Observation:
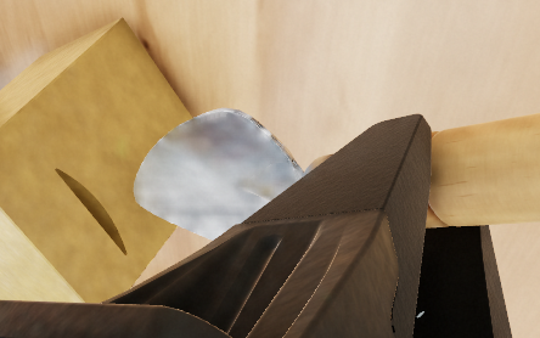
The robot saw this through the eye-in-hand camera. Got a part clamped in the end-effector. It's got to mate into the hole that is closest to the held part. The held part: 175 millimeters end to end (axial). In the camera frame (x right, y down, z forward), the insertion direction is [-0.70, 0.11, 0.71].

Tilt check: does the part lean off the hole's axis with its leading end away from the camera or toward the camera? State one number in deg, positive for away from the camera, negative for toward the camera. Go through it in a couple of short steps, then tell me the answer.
If it were straight, the part would be seen about 38° from end-on
It's seen about 31° from end-on
Its rear end leans 38 - 31 = 7° toward the camera, so its leading end points away from the camera
Final answer: 7

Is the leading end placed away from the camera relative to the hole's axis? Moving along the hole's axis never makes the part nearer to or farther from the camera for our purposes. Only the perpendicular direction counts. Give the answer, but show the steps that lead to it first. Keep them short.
Leading end at (137, 201), hole at (96, 209)
Gap along the axis ≈ 32.3 mm
Pushed straight in, it lands at (77, 210)
Its miss has a component of 18.3 px toward the camera
Scale that way ≈ 2.56 px/mm
Offset = 18.3 / 2.56 = 7.1 mm
Final answer: No
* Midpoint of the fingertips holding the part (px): (439, 161)
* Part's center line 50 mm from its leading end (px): (246, 188)
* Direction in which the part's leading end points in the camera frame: [-0.62, 0.08, 0.78]
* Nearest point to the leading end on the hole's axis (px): (156, 200)
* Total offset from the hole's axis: 7.2 mm
